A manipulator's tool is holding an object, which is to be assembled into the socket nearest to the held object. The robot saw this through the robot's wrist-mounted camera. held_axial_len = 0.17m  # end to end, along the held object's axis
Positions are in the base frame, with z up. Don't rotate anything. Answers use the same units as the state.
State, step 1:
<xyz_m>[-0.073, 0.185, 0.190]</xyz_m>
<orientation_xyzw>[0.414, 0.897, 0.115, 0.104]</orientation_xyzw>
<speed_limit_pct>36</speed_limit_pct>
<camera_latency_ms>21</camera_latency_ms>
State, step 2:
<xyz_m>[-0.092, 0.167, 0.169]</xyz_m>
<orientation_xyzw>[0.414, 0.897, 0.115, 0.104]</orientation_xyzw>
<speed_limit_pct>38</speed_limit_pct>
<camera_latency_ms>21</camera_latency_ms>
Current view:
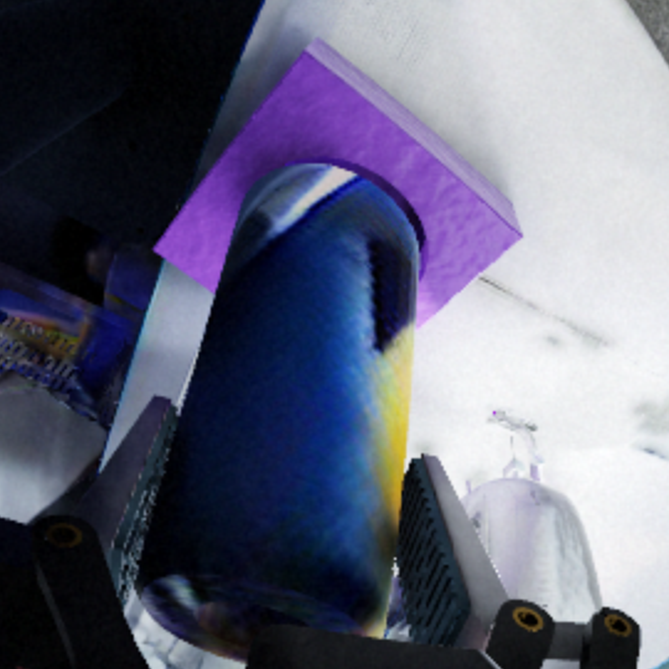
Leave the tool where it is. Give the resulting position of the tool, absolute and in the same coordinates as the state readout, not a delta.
[-0.092, 0.167, 0.169]
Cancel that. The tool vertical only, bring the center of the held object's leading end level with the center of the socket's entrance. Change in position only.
[0.000, 0.000, -0.010]
